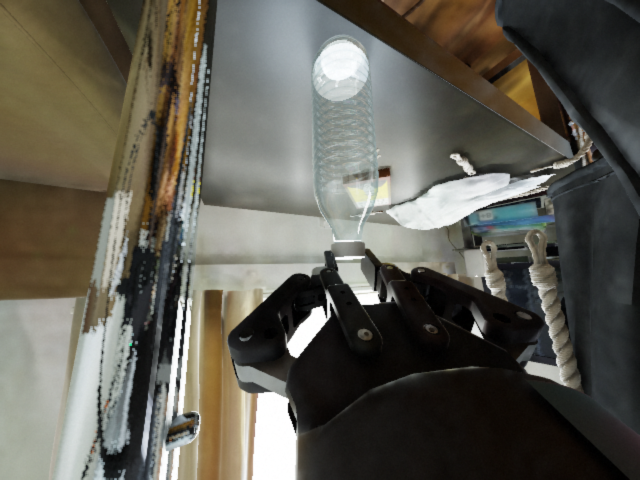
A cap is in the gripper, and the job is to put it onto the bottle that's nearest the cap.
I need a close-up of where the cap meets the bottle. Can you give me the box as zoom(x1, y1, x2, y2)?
zoom(300, 210, 400, 310)
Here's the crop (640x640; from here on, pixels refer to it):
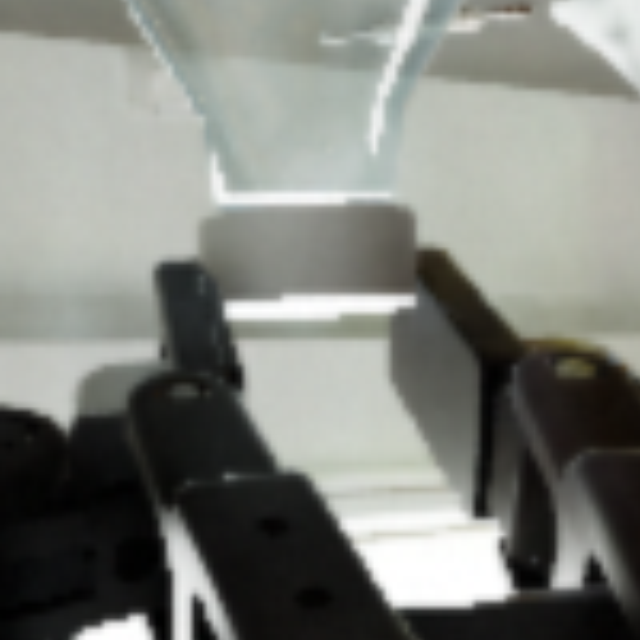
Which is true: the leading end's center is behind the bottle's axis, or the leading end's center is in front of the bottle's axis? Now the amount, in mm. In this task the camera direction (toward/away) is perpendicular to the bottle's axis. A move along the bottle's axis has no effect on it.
Unclear from this view: somewhere between 22 mm in front and 2 mm behind. A closer look or another angle would help.
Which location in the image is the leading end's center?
(304, 220)
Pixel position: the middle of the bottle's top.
(305, 202)
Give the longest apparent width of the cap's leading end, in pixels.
218
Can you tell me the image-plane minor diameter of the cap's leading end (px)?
32
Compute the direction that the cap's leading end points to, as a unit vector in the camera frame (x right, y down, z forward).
[-0.03, -0.98, 0.18]
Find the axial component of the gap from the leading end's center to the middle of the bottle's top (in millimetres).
3
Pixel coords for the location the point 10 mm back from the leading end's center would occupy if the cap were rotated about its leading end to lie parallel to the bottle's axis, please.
(308, 293)
